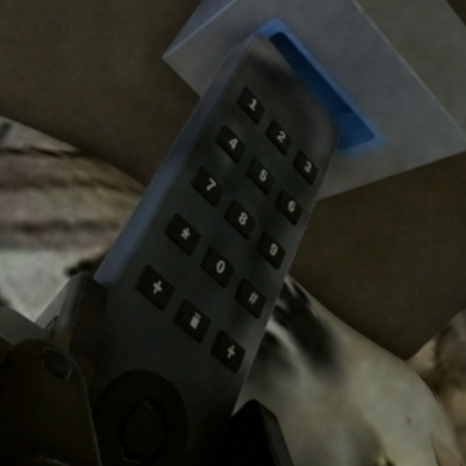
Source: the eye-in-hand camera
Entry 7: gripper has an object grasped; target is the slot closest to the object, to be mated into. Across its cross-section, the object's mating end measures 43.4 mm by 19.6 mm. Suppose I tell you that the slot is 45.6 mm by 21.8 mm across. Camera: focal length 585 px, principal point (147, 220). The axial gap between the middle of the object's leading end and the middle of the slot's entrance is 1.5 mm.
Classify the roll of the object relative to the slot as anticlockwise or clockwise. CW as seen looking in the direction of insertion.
clockwise

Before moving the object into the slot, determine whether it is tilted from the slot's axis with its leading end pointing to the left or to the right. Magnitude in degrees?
1.0° left

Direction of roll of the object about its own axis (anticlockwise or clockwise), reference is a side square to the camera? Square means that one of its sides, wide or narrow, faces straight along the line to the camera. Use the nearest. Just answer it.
clockwise

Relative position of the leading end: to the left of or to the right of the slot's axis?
left

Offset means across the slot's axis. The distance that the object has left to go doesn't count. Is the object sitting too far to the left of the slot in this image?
Yes

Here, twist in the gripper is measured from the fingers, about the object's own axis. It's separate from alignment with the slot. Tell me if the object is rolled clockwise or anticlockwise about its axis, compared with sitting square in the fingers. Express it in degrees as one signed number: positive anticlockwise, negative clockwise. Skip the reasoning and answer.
-12.6
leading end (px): (278, 94)
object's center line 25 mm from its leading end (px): (252, 149)
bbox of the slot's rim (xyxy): [245, 31, 373, 149]
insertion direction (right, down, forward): [0.44, -0.74, 0.51]
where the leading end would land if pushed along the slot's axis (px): (280, 91)
